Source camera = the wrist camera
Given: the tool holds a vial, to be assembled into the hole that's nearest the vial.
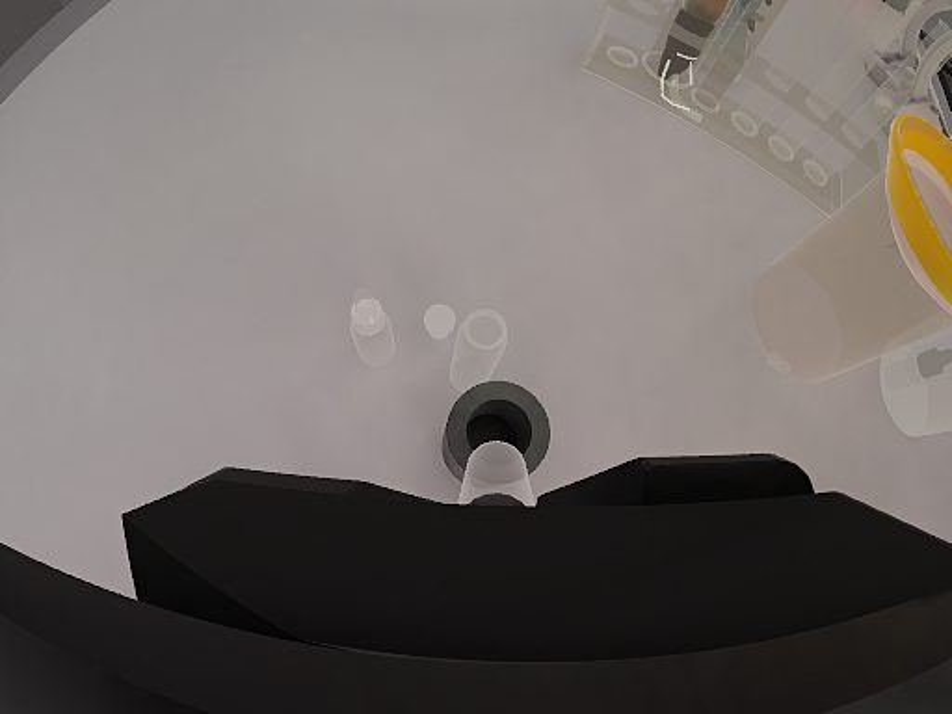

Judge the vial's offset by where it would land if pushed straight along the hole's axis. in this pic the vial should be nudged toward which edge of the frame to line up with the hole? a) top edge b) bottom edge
a

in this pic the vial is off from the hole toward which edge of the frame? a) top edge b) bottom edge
b

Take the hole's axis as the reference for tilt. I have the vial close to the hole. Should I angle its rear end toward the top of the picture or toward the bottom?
Top

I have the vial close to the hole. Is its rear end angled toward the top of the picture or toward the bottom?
Bottom
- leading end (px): (496, 468)
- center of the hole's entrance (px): (499, 431)
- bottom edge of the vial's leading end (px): (496, 496)
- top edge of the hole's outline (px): (499, 398)
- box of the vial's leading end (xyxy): [467, 440, 525, 496]
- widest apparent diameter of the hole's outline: 66 px
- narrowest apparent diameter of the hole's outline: 64 px
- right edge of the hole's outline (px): (532, 431)
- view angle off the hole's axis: 12°
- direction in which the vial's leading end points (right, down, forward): [0.04, -0.03, 1.00]

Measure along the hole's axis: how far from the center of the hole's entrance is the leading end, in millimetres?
Can't tell exactly from nearly end-on: probably 0 to 9 mm. A look from the side would settle it.
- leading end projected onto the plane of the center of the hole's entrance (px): (494, 469)
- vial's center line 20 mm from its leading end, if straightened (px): (505, 464)
